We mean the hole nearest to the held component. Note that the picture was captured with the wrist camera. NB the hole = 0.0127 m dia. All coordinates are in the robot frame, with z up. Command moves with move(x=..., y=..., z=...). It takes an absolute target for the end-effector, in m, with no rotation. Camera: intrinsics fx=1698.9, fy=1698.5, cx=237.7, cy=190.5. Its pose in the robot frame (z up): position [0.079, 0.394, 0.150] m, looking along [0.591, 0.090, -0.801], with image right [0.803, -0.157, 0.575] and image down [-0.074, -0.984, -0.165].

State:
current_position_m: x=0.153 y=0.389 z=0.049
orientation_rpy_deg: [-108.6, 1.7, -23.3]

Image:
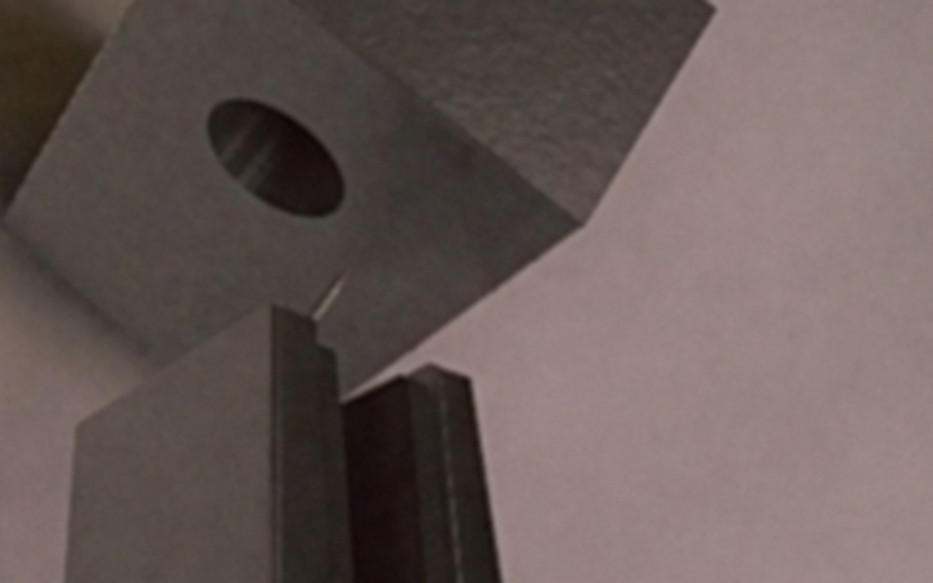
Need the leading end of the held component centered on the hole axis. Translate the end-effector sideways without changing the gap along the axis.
move(x=0.146, y=0.398, z=0.050)

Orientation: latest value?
[-108.6, 1.7, -23.3]

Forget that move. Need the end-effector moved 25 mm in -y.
move(x=0.153, y=0.364, z=0.049)
